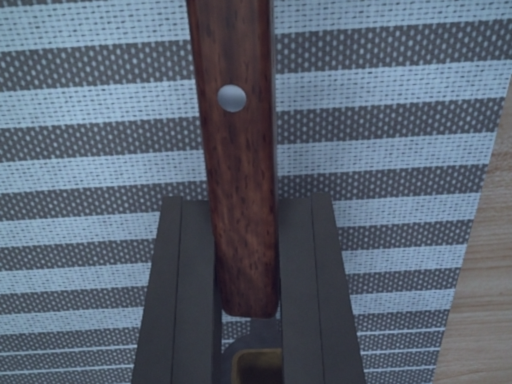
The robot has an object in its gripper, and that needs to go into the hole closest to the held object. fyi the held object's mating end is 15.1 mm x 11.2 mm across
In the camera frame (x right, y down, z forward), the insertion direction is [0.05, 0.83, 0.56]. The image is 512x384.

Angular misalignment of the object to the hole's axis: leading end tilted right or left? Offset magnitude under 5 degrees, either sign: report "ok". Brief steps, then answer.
Leading end at (251, 308)
50 mm back along its center line: (240, 144)
If it were straight, that would be at (237, 139)
The difference has a component of 2.5 px right
At about 4.9 px/mm, that's 2.5 / 4.9 = 0.5 mm
Its tail end leans asin(0.5 / 50) = 1° that way, so its leading end points left
Answer: ok
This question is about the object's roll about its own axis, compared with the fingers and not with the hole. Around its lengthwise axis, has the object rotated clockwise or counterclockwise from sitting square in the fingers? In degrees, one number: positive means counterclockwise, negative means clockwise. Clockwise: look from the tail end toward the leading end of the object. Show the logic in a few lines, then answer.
Across its leading end, its midline runs from (226, 305) to (277, 310)
Square in the fingers, that would run from (225, 308) to (277, 307)
So it's rolled about 8° clockwise
Answer: -8
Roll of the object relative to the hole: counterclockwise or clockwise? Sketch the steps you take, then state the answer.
Across its leading end, its midline runs from (226, 305) to (277, 310)
Matched to the hole, that would run from (225, 308) to (277, 307)
So it's rolled about 8° clockwise
Answer: Clockwise
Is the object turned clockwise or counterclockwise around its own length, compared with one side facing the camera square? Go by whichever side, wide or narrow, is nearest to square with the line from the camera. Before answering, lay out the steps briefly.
Across its leading end, its midline runs from (226, 305) to (277, 310)
Square to the camera, that would run from (225, 309) to (277, 306)
So it's rolled about 11° clockwise
Answer: Clockwise
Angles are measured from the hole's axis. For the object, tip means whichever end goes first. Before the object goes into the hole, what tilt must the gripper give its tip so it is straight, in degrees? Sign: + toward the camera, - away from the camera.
+2°
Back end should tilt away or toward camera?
away
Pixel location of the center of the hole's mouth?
(264, 369)
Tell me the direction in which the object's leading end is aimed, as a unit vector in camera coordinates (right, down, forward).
[0.04, 0.81, 0.59]
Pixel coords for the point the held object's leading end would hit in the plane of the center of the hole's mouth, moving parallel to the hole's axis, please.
(256, 369)
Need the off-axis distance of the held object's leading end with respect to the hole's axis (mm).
2.2
